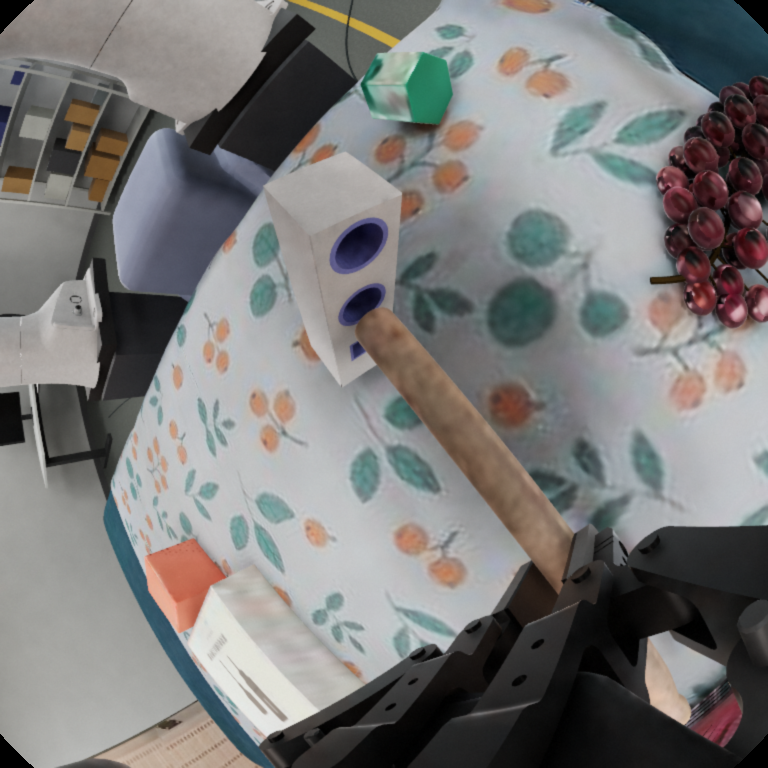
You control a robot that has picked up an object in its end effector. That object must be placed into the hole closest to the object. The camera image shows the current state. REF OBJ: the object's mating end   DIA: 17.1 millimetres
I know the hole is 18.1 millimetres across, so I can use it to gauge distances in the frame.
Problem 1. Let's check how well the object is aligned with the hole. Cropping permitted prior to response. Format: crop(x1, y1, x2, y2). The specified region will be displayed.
crop(240, 210, 470, 440)
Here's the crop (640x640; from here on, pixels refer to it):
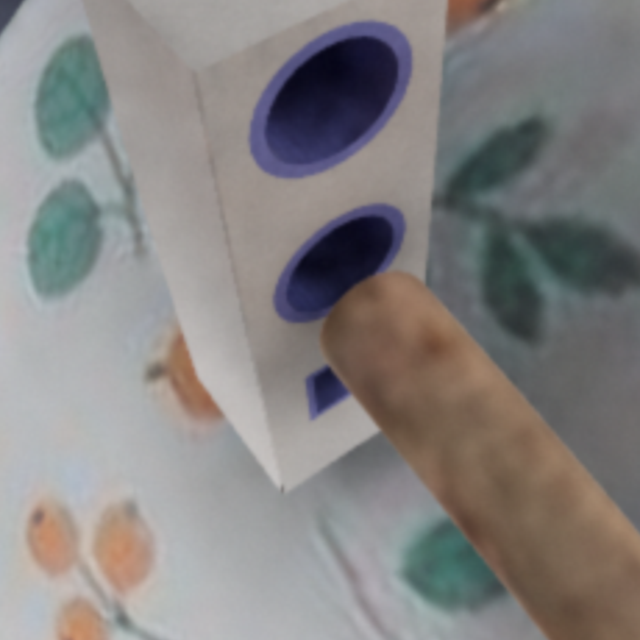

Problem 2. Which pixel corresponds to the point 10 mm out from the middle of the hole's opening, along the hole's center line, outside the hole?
(383, 314)

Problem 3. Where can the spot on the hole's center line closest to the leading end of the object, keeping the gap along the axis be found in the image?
(361, 288)

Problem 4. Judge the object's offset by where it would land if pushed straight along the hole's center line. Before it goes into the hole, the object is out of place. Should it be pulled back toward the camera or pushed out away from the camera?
Pulled back

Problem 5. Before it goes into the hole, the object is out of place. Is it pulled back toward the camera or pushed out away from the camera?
Pushed out

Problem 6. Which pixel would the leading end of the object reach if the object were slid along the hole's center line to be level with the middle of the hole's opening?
(336, 277)

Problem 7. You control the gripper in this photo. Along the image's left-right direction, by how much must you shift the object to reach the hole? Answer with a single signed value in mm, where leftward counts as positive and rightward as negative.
-1.6 mm

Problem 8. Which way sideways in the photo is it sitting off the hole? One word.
left

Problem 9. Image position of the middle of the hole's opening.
(341, 265)

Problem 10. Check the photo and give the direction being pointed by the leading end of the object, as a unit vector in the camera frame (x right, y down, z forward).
[-0.59, -0.75, 0.29]

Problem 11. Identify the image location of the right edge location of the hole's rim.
(391, 223)

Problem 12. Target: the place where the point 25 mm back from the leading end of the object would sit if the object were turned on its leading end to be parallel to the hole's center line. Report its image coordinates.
(467, 432)

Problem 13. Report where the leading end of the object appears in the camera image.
(356, 300)
